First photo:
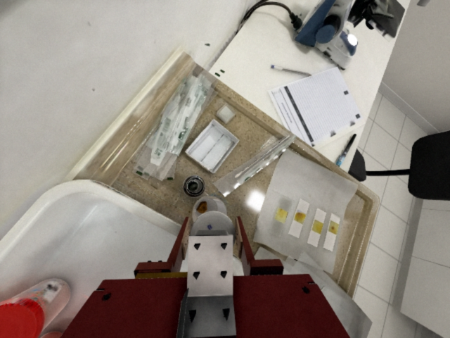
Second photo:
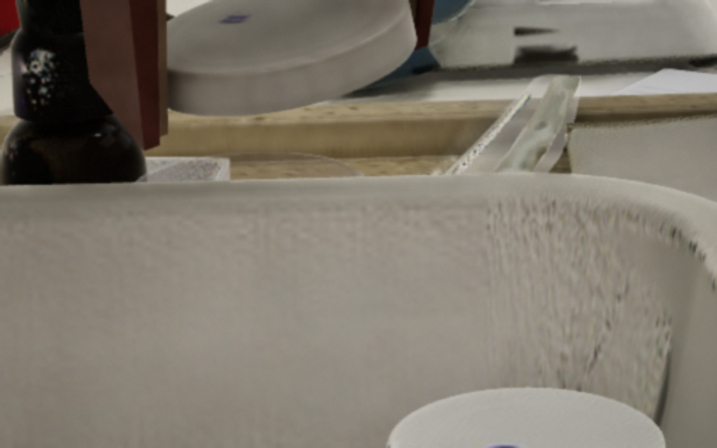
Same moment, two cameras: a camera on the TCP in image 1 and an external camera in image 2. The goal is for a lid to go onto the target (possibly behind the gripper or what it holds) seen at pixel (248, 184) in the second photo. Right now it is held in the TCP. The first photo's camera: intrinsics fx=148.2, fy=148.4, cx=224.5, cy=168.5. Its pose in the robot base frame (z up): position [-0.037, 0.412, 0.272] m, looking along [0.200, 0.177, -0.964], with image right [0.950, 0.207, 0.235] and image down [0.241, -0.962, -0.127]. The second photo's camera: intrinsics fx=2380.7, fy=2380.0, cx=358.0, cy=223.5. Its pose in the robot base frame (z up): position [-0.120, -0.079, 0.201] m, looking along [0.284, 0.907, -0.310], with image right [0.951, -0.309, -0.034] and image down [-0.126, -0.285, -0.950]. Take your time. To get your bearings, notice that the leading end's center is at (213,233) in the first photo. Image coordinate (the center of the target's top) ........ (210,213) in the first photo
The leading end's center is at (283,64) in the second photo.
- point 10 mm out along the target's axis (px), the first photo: (211,215)
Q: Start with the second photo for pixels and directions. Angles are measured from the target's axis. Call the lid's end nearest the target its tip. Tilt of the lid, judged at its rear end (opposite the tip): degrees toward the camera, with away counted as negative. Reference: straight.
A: 4.9°
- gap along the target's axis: 30 mm
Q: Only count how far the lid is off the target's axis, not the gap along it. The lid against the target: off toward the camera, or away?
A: toward the camera
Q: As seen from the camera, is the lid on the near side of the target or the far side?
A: near
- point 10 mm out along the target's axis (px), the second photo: (245,138)
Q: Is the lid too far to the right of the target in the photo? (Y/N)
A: Y
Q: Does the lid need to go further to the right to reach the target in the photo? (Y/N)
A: N
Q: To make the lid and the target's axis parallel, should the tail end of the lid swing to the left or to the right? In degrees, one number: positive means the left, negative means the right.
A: -8.7
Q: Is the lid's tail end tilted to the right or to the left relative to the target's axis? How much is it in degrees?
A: 8.7° left
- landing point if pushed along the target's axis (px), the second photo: (289,206)
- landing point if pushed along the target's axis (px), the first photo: (209,227)
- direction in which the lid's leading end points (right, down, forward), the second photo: [0.18, 0.90, 0.39]
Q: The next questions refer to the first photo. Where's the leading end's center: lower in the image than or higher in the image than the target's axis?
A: lower
